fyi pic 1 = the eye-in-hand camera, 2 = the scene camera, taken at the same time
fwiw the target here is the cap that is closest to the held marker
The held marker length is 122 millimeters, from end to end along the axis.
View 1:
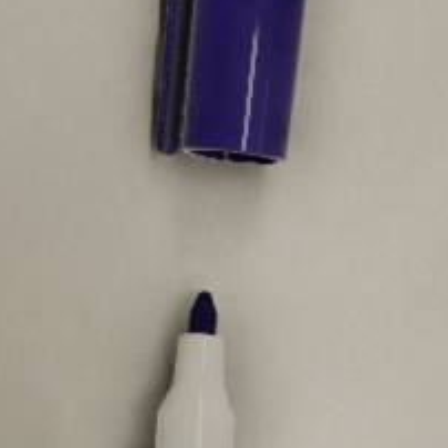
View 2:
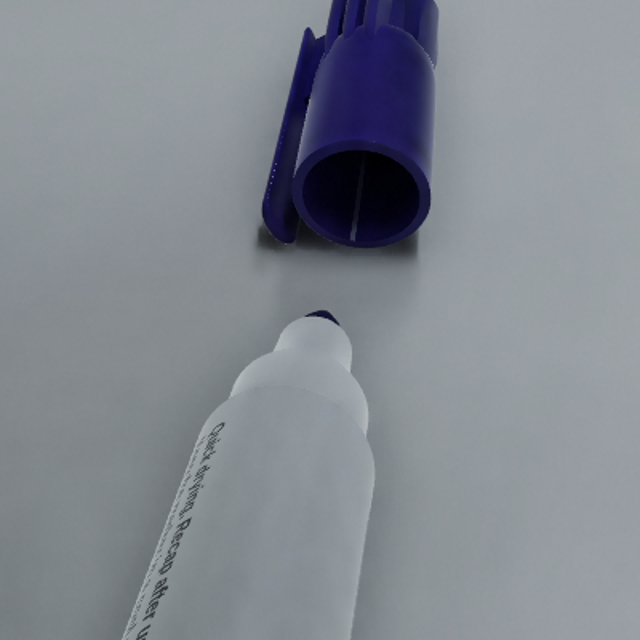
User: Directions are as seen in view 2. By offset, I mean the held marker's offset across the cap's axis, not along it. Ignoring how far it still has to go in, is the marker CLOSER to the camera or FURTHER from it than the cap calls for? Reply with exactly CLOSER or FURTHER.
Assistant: FURTHER
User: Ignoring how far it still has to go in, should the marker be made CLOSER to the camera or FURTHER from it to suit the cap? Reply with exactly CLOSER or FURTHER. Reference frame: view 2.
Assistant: CLOSER
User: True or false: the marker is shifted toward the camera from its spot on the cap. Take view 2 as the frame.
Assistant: False
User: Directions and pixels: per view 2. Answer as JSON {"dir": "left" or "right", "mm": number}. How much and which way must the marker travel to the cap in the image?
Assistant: {"dir": "right", "mm": 2}
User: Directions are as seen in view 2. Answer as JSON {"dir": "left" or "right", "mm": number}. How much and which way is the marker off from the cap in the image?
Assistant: {"dir": "left", "mm": 2}
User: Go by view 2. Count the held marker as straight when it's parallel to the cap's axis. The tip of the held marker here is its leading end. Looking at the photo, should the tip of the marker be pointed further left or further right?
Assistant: It should be pointed further left.
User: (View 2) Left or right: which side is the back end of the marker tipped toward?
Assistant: Left
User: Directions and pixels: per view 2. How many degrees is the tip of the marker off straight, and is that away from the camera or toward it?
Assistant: 18°, away from the camera
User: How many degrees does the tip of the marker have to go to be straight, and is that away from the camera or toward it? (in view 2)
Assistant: 18°, toward the camera
